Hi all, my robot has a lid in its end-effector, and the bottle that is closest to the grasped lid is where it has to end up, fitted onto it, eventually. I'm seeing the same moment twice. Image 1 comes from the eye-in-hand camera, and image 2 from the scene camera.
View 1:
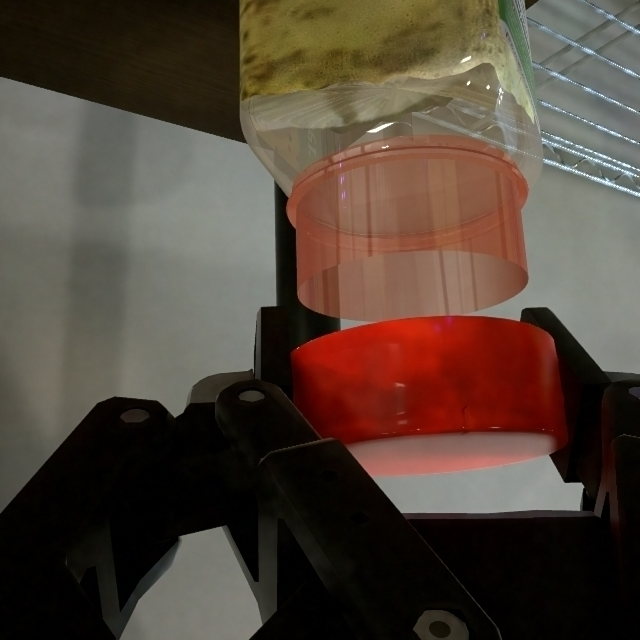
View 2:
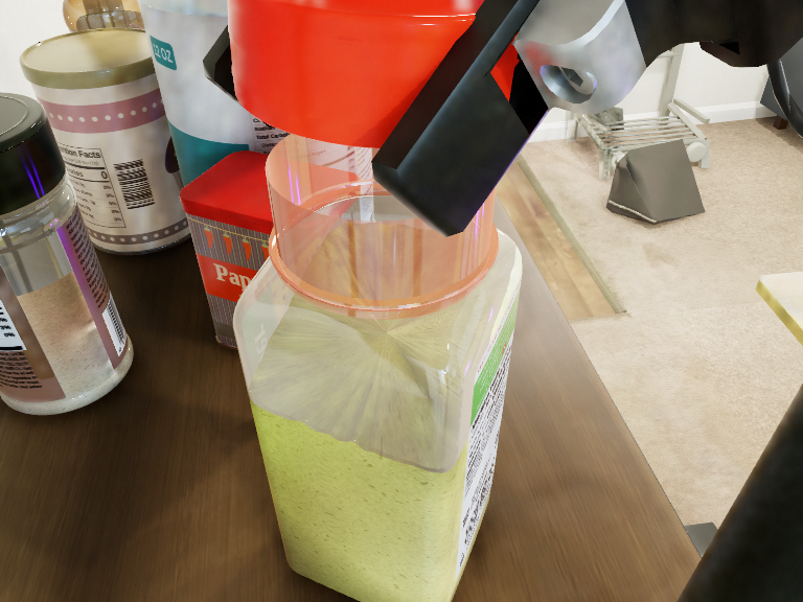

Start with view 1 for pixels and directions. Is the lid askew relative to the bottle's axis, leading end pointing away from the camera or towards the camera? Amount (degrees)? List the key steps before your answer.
If it were straight, the lid would be seen about 78° from end-on
It's seen about 74° from end-on
Its back end leans 78 - 74 = 4° towards the camera, so its leading end points away from the camera
So: Away, 4°

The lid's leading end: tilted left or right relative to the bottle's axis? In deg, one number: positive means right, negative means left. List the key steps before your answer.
Leading end at (415, 360)
20 mm back along its center line: (425, 457)
If it were straight, that would be at (422, 458)
The difference has a component of 3.1 px right
At about 5.09 px/mm, that's 3.1 / 5.09 = 0.6 mm
Its back end leans asin(0.6 / 20) = 2° that way, so its leading end points left
So: -2
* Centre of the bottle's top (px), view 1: (405, 211)
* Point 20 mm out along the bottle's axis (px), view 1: (411, 298)
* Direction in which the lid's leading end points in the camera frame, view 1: [-0.05, -0.94, 0.33]
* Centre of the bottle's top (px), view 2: (384, 232)
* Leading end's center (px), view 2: (380, 88)
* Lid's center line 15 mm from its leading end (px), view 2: (383, 6)
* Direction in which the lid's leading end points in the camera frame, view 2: [-0.06, 0.79, 0.61]
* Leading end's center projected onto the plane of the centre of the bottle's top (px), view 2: (384, 232)
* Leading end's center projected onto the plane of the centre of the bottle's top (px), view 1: (405, 211)
